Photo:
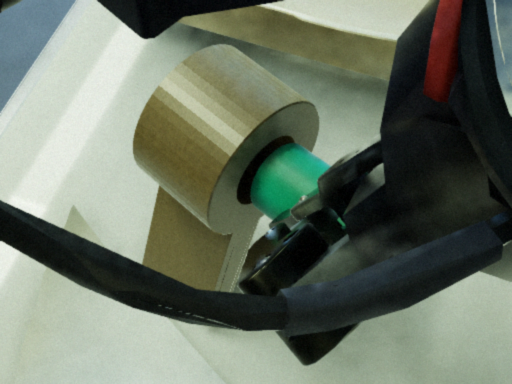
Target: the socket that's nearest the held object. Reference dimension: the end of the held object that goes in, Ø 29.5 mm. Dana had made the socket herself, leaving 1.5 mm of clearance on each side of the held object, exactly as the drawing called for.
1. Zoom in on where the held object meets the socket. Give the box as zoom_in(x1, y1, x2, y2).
zoom_in(150, 60, 350, 260)
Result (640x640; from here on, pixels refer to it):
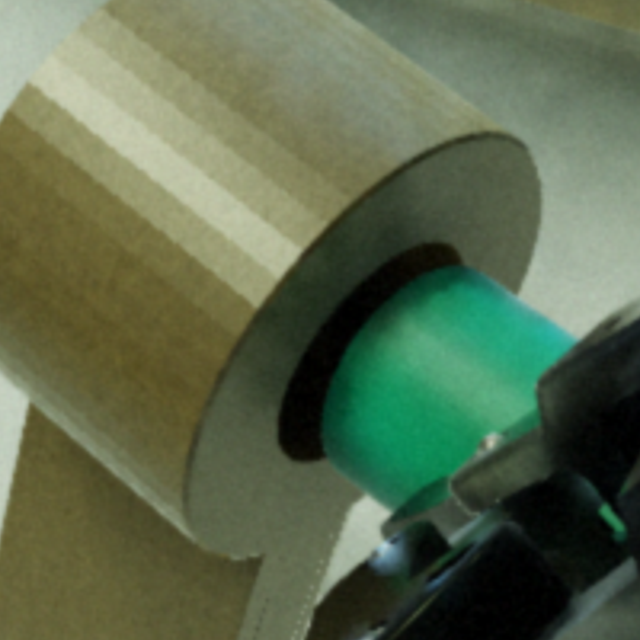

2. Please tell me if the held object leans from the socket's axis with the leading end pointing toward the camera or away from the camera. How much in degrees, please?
Away, 9 degrees

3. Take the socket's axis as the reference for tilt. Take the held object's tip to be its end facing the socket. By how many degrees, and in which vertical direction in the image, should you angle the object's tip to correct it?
2° up

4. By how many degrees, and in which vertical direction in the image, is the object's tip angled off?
2° down

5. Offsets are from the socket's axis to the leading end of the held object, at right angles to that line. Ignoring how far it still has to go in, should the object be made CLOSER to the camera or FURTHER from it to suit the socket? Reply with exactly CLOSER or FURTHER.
FURTHER

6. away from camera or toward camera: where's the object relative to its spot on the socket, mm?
toward camera, 3.8 mm
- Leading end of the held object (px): (409, 372)
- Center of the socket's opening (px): (372, 353)
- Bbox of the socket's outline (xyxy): [277, 242, 463, 462]
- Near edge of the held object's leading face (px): (356, 331)
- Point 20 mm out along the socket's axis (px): (493, 449)
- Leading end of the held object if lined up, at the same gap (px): (413, 386)
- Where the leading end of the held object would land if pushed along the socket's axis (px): (367, 339)
